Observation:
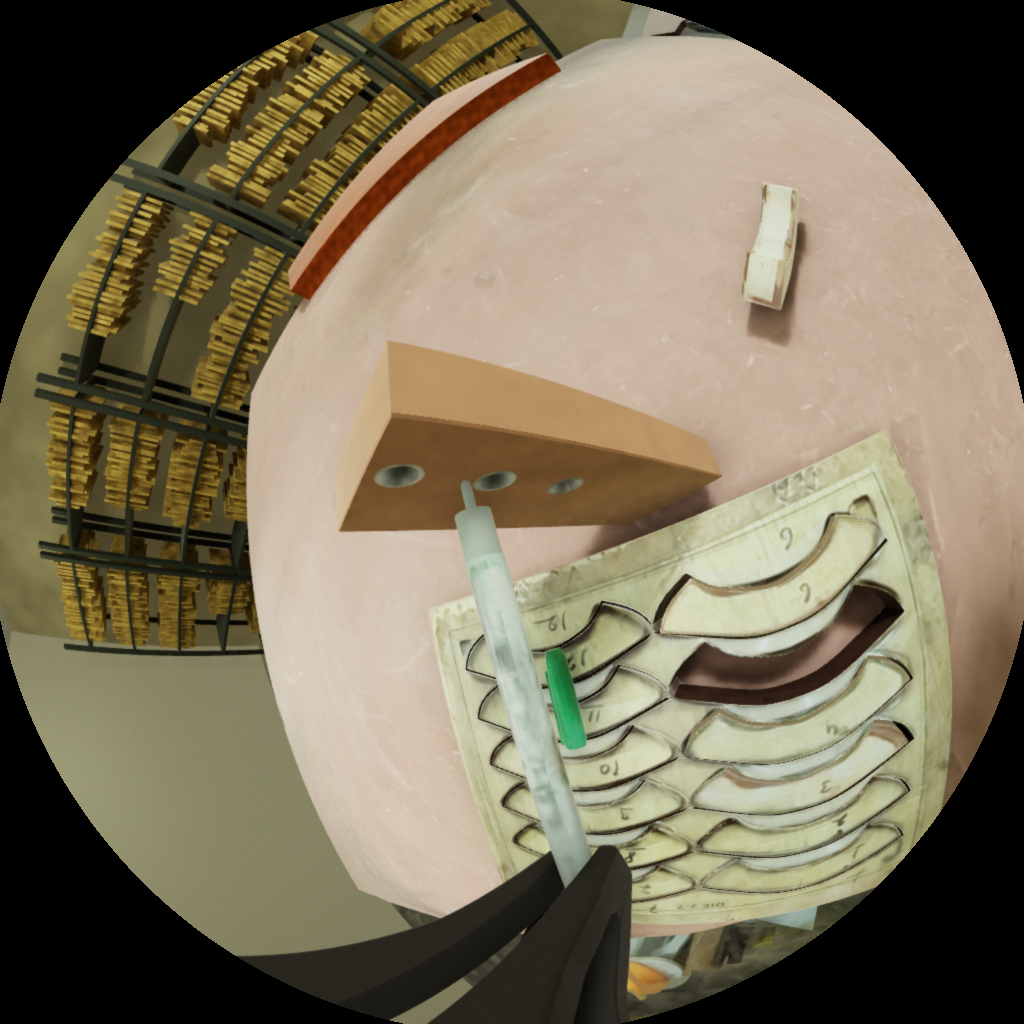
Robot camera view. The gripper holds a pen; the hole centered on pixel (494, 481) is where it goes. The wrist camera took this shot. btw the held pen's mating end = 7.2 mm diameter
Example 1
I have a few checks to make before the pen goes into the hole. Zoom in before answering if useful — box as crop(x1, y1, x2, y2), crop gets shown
crop(380, 410, 620, 650)
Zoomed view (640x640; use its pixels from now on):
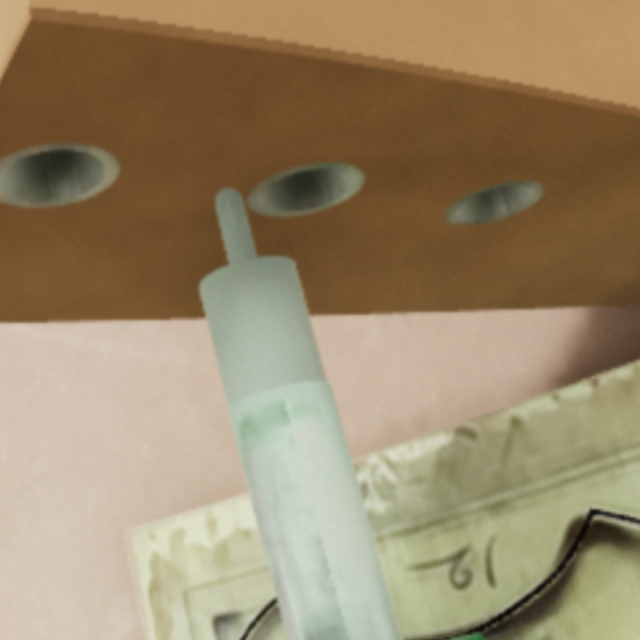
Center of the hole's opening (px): [306, 191]
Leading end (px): [225, 189]
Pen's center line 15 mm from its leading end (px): [273, 378]
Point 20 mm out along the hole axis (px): [360, 421]
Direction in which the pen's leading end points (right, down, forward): [-0.26, -0.91, 0.31]
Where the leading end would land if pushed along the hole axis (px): [221, 167]
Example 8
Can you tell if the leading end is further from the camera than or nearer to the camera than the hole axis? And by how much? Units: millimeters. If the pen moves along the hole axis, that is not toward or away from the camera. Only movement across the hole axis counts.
Nearer, 8.0 mm
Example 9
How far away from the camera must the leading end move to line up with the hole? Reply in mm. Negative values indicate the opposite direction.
8.0
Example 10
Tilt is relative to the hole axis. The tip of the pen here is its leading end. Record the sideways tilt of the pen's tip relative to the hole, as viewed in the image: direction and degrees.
Left, 2°
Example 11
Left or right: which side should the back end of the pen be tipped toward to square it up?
Left
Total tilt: 2 degrees
